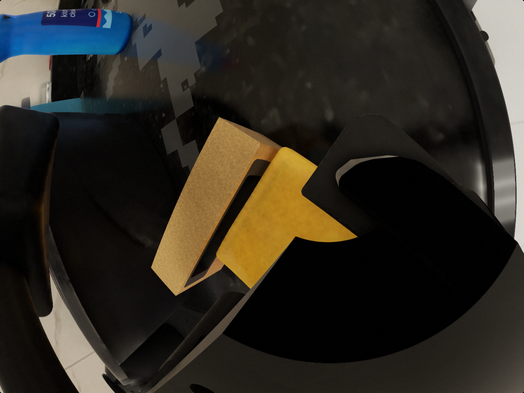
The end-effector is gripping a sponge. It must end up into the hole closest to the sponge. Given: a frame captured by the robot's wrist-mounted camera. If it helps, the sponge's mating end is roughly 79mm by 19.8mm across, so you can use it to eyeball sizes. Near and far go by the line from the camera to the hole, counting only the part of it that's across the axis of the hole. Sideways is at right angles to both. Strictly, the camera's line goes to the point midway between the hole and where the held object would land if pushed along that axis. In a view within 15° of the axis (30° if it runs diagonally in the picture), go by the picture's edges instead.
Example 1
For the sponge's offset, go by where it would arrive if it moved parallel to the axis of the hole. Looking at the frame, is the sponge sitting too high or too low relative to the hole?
Too high
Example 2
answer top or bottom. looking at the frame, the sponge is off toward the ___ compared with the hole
top
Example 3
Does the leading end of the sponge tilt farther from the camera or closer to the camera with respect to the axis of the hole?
farther
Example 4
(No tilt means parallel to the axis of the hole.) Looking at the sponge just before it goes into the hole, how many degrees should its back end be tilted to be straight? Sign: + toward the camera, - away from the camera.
-3°
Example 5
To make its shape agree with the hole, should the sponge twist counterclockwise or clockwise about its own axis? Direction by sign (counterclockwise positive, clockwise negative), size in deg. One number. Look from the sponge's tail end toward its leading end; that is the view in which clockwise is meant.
1
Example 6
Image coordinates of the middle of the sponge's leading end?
(251, 203)
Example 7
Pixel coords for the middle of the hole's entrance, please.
(223, 231)
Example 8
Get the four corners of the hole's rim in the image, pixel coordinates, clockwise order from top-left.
(248, 175), (264, 175), (207, 268), (189, 279)
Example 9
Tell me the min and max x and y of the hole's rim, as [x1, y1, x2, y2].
[189, 175, 264, 279]
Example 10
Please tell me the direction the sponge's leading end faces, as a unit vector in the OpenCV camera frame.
[-0.73, -0.58, 0.35]
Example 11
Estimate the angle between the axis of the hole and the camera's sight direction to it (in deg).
71
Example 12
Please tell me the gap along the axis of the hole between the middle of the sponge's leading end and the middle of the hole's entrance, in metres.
0.0031
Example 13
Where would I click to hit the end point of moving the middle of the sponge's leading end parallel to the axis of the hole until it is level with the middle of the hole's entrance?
(247, 200)
